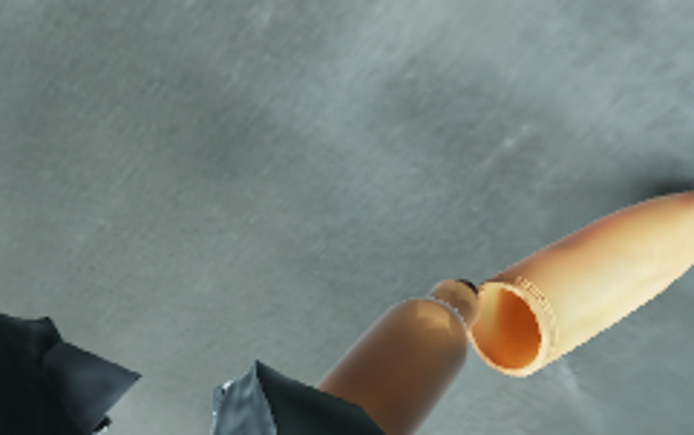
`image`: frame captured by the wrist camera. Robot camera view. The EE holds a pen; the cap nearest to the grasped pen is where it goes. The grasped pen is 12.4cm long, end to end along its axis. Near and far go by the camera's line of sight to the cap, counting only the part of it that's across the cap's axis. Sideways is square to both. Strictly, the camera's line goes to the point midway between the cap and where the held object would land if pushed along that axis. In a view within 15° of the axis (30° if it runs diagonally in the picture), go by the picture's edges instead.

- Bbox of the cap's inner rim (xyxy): [468, 287, 541, 370]
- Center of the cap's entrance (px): (504, 329)
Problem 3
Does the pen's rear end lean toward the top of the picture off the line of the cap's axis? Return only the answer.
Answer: No
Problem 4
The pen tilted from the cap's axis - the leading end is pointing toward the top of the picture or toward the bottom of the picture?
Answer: Up
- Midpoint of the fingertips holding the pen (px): (223, 422)
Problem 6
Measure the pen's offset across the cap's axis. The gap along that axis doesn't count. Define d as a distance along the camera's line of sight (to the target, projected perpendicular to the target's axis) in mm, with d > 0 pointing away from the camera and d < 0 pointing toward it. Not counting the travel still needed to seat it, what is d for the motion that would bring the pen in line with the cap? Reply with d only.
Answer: 6
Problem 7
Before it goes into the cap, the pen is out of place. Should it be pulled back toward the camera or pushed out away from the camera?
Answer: Pushed out
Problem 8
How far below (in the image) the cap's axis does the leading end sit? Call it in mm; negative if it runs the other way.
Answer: -7
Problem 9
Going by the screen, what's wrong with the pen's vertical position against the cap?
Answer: It's high
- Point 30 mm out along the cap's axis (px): (349, 419)
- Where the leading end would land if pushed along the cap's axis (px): (508, 265)
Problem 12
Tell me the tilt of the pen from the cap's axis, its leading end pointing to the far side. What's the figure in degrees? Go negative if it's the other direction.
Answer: 8
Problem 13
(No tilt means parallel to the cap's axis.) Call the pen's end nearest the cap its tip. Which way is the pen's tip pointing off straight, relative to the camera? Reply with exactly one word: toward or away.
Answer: away
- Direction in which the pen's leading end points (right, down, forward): [0.43, -0.47, 0.77]
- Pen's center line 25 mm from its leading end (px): (382, 391)
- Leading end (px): (470, 285)
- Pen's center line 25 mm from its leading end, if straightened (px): (332, 359)
